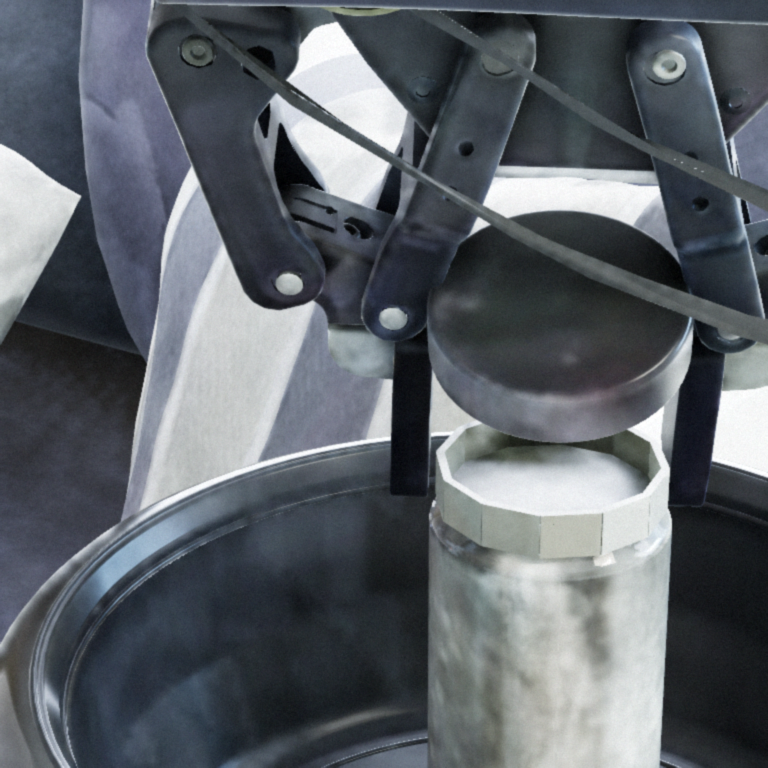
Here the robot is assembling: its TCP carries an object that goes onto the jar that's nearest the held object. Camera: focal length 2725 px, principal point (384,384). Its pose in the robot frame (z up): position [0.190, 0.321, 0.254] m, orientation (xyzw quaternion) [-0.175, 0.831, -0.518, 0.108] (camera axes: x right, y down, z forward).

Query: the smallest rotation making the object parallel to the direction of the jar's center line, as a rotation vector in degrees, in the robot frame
[21, 7, 0]
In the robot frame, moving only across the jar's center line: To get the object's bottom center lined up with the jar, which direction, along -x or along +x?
-x
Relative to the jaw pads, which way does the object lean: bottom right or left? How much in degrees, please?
right, 3°
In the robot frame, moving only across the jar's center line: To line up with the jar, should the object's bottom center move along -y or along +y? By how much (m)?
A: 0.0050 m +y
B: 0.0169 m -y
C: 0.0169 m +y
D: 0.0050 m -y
C
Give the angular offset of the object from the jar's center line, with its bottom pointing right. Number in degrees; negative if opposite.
1
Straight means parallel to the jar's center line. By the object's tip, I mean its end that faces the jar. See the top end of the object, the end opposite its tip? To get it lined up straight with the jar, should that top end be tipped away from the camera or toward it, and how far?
Away from the camera, 22 degrees.
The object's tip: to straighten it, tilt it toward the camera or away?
Toward, by 22°.
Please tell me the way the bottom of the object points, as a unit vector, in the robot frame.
[0.12, -0.36, -0.93]
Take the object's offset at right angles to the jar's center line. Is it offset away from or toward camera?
Away
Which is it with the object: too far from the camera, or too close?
Too far from the camera, 17.8 mm.
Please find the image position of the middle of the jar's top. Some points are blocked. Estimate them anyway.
(552,459)
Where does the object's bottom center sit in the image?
(559,344)
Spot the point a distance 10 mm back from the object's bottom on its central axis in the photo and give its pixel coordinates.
(560,303)
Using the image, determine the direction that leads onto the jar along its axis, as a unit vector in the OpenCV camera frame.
[0.00, 0.90, 0.44]
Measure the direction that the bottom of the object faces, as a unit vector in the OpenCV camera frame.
[0.04, 0.67, 0.74]
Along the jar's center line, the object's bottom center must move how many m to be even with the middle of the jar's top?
0.0129 m
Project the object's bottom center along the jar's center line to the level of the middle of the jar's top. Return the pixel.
(557,412)
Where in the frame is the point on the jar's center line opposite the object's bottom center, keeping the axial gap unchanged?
(554,390)
